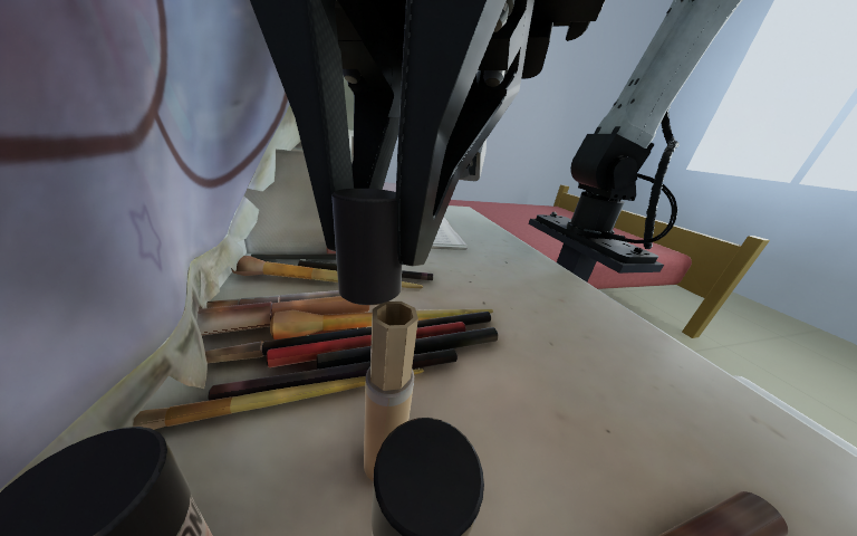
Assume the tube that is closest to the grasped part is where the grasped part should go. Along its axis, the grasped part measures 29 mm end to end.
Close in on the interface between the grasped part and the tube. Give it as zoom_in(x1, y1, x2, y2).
zoom_in(260, 190, 460, 390)
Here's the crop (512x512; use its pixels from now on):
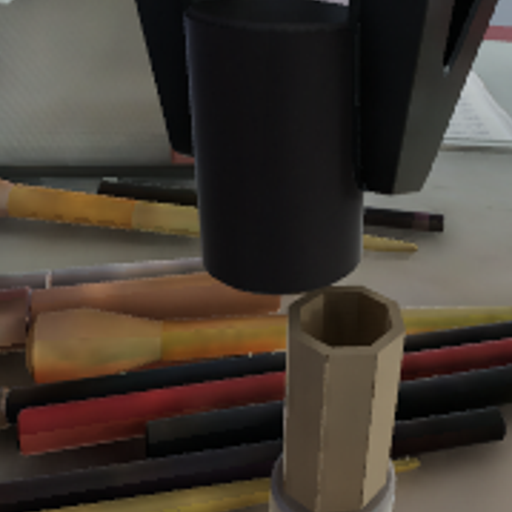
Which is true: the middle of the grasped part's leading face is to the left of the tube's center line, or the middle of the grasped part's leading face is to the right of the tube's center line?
left
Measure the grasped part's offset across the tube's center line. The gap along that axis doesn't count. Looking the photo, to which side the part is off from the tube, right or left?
Left
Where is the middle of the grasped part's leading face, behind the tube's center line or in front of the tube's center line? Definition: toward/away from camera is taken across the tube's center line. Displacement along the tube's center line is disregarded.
behind
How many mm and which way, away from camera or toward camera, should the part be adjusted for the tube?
5 mm toward the camera.
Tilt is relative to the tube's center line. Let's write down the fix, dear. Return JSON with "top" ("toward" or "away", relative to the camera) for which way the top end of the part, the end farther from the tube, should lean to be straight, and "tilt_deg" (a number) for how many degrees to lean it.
{"top": "toward", "tilt_deg": 2.7}
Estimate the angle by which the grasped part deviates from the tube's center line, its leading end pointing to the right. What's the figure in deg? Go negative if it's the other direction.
2.3
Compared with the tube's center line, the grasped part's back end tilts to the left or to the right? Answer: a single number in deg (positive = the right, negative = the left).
-2.3
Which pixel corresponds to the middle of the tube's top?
(346, 317)
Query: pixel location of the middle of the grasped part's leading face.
(283, 257)
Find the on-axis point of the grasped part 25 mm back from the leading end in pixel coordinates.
(280, 47)
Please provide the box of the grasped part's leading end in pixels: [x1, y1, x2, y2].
[202, 223, 361, 299]
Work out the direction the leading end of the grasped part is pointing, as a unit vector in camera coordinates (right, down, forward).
[-0.07, 0.91, 0.40]
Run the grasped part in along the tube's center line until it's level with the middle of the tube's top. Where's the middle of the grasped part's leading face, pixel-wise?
(282, 290)
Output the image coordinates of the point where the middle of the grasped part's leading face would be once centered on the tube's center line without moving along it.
(349, 283)
